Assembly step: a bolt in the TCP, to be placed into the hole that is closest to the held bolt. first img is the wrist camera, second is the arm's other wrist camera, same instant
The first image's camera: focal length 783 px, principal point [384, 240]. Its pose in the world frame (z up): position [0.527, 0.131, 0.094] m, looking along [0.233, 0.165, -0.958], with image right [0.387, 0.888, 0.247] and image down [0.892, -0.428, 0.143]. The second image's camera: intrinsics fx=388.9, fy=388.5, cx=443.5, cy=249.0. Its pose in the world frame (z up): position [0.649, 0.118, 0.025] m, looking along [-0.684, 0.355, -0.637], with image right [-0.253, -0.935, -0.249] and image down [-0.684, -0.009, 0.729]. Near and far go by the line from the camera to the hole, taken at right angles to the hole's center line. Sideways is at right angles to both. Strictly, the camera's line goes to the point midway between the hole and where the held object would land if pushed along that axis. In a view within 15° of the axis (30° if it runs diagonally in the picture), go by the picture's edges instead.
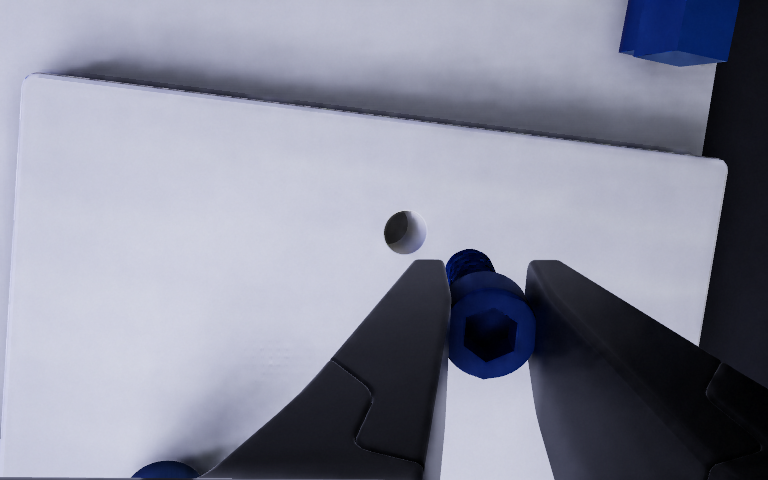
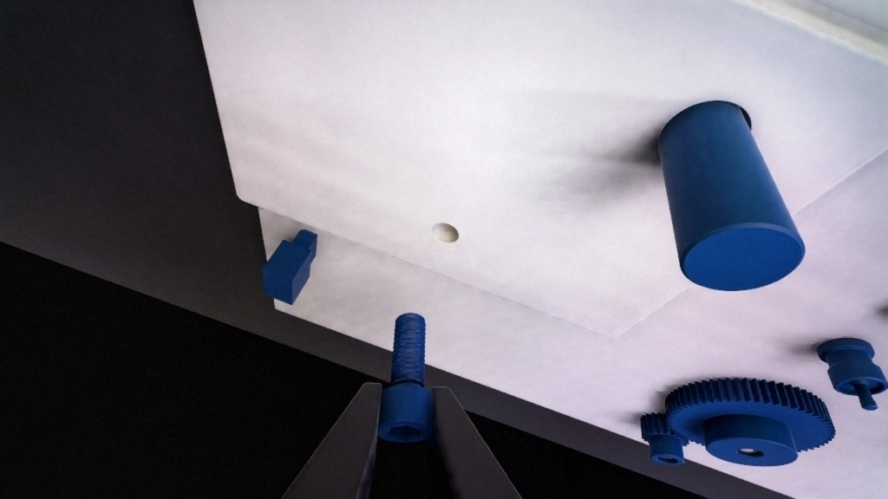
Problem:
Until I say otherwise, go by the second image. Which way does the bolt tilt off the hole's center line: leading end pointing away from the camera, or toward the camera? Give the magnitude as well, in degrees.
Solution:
Away, 7°

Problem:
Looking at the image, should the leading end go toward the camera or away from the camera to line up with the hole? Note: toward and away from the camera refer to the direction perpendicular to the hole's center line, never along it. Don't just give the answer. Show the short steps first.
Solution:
The second image: leading end at [410, 321], hole at [445, 233]
The first image: leading end at [468, 271], hole at [405, 232]
Let g be the gap along the axis, d the offset away from the second image's camera, and s the offset to the right in the second image
s ≈ -0.8 mm
In the second image it looks 25.2 mm out along the axis: 0.74 g + 0.67 d = 25.2
In the first image it looks 1.2 mm across the axis (down is positive): -0.93 d + 0.37 s = 1.2
Solving: g = 35.5 mm, d = -1.6 mm
Answer: Away

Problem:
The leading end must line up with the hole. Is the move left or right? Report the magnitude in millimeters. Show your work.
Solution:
Leading end at [410, 321], hole at [445, 233]
Gap along the axis ≈ 35.4 mm
Pushed straight in, it lands at [443, 229]
Its miss has a component of 2.5 px left
Scale that way ≈ 3.06 px/mm
Offset = 2.5 / 3.06 = 0.8 mm
Answer: Right, 0.8 mm

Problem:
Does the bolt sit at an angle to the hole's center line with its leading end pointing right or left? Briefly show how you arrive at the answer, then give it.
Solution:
Leading end at [410, 321]
20 mm back along its center line: [406, 394]
If it were straight, that would be at [384, 394]
The difference has a component of 20.8 px right
At about 4.31 px/mm, that's 20.8 / 4.31 = 4.8 mm
Its tail end leans asin(4.8 / 20) = 14° that way, so its leading end points left
Answer: Left
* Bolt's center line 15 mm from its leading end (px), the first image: [478, 301]
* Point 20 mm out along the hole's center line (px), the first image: [435, 247]
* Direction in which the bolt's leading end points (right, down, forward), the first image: [0.01, -0.25, 0.97]
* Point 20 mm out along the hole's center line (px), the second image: [428, 281]
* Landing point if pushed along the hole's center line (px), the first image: [408, 240]
